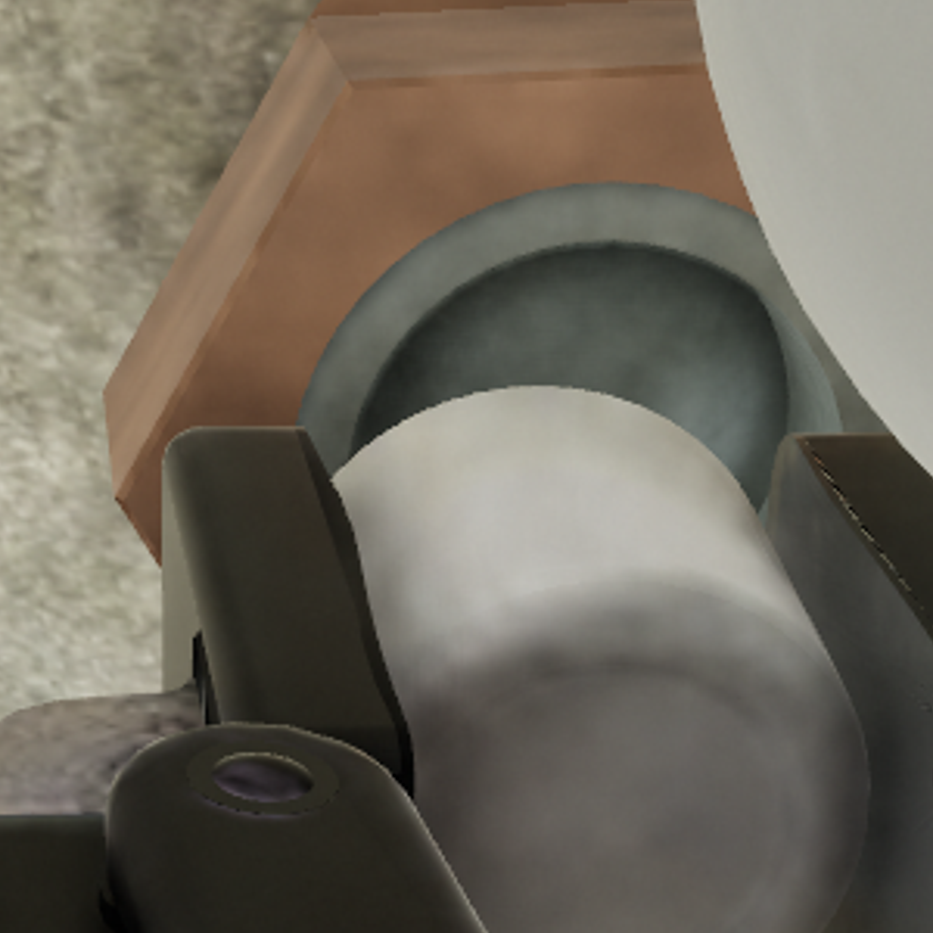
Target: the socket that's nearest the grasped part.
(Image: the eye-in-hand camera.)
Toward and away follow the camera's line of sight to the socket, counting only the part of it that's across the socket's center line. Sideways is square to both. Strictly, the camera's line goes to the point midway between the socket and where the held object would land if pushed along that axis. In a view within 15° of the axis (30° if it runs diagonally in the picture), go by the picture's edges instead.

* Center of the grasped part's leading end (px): (521, 612)
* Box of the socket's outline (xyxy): [346, 242, 845, 711]
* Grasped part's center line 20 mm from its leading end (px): (586, 791)
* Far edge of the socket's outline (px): (703, 684)
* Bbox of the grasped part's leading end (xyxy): [274, 383, 770, 828]
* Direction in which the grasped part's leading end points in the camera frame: [0.04, -0.39, 0.92]
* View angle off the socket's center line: 19 degrees
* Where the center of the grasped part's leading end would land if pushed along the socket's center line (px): (462, 487)
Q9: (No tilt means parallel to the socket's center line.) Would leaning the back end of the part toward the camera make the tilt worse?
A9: No
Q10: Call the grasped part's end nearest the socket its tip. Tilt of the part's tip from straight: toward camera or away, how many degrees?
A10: Toward, 6°
